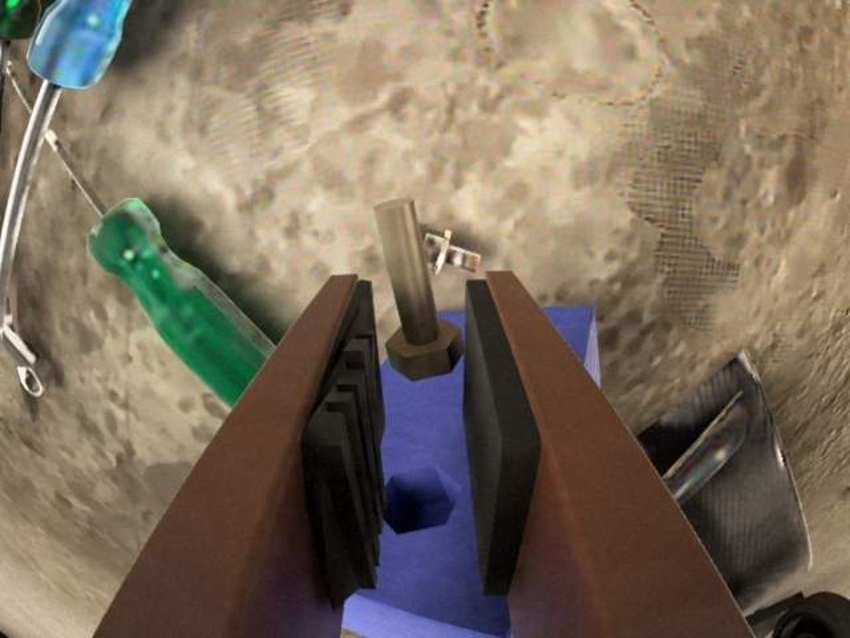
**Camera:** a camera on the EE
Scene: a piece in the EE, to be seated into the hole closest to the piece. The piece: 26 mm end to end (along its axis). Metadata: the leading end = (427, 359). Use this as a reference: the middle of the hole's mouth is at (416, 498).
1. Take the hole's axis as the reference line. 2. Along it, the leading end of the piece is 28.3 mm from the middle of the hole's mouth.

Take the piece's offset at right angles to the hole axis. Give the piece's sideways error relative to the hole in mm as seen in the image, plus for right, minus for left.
+11 mm
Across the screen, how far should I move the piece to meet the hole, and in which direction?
11 mm to the left
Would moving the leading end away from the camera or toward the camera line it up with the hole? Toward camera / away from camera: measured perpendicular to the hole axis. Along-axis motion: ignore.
toward
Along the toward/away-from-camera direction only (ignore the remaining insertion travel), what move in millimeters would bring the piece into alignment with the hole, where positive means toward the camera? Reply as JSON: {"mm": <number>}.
{"mm": 2}
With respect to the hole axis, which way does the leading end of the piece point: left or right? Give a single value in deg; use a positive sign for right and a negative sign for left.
-5.0
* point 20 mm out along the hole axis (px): (382, 427)
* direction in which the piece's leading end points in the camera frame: [0.19, 0.87, 0.46]
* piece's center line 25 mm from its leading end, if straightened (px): (379, 214)
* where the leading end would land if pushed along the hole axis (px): (466, 470)
